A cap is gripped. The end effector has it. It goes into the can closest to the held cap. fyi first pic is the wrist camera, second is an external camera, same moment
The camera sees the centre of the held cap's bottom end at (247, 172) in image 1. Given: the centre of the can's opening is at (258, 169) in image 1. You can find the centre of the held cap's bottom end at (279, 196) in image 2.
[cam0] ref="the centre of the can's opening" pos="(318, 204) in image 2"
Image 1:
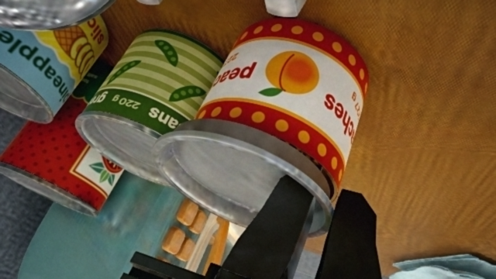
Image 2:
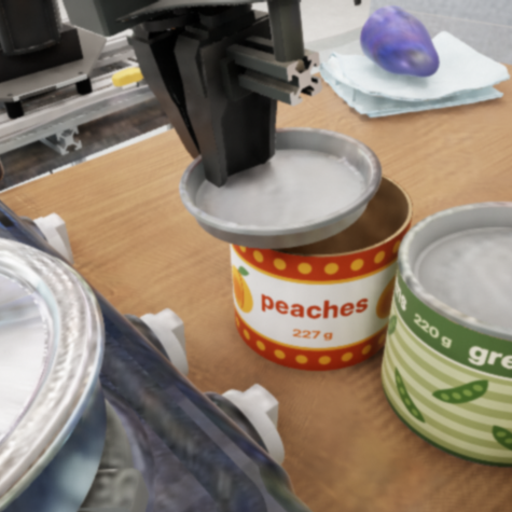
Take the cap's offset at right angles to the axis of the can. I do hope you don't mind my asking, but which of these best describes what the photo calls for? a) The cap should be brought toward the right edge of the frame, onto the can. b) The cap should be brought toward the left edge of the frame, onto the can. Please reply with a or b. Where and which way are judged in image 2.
a
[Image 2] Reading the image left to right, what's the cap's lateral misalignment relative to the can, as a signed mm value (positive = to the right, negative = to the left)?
-13.7 mm
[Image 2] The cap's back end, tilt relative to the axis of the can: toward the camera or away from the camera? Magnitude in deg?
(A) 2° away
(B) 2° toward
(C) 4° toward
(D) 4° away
B
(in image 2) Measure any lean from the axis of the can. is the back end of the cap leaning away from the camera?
no
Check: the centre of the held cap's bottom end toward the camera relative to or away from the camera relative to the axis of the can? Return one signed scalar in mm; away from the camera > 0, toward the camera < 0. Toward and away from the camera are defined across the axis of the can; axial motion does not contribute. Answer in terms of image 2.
-9.8
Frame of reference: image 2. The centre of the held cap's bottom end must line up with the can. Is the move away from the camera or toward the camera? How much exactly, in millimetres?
away, 9.8 mm
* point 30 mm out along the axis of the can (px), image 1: (230, 238)
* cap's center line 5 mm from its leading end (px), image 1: (242, 184)
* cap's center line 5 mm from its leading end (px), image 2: (278, 183)
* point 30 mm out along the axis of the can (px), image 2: (321, 124)
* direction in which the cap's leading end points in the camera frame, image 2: [0.15, 0.73, 0.66]
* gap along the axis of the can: 9.2 mm
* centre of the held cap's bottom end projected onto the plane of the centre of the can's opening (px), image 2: (279, 219)
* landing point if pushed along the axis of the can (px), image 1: (256, 150)
